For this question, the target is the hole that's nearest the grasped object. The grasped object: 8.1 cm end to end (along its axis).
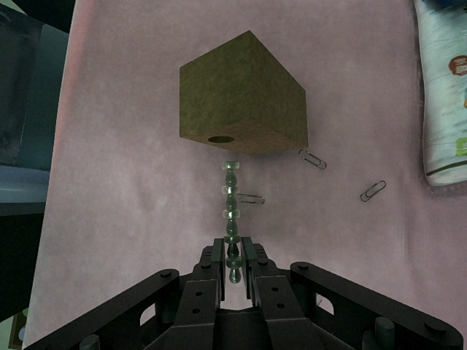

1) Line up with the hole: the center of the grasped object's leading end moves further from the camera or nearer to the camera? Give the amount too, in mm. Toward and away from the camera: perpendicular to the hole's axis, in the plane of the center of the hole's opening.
Unclear from this view: somewhere between 12 mm nearer and 1 mm nearer. I'd look again from closer, or from another side.

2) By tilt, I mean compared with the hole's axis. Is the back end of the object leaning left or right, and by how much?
Right, 2°

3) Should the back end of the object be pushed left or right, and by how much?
Left, 2°

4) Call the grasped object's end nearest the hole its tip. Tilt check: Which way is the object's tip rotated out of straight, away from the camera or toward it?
The tip is rotated 8° toward the camera.

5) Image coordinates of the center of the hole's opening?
(221, 139)

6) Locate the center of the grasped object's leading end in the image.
(230, 161)

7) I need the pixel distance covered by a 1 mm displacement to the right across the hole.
1.5

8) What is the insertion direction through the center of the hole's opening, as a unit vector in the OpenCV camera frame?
[-0.02, -0.99, 0.11]

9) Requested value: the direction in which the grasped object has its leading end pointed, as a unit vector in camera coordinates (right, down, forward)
[-0.04, -1.00, -0.04]

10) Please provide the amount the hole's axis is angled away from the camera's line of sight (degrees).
75

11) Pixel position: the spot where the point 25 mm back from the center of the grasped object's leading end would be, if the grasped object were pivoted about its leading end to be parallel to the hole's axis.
(230, 199)
